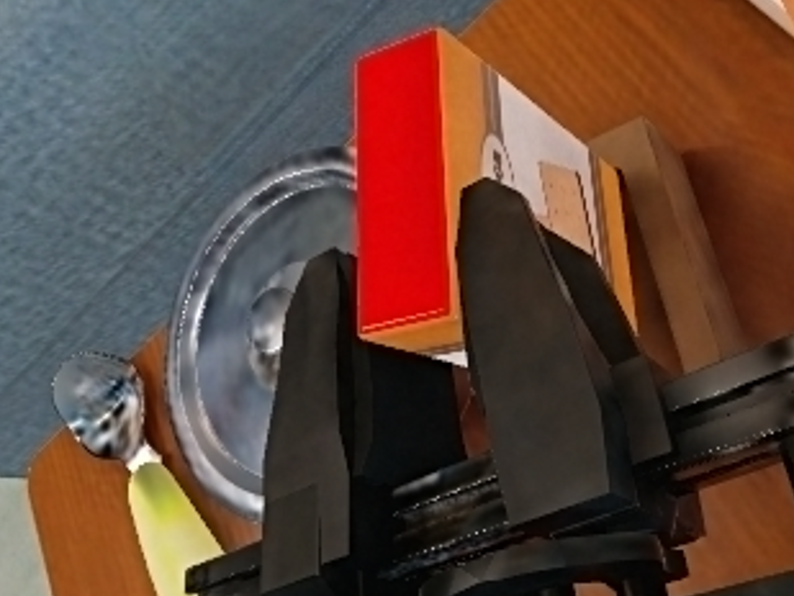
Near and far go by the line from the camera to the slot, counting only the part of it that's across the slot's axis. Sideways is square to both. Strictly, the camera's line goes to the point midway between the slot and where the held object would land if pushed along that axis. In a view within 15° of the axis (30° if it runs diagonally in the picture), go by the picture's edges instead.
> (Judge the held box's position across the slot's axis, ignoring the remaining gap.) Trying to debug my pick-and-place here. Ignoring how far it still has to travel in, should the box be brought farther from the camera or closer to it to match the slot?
Closer
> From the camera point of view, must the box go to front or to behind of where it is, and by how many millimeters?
To front, 2.1 mm
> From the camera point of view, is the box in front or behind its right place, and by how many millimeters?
Behind, 2.1 mm
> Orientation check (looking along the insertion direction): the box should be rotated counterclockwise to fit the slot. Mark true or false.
True
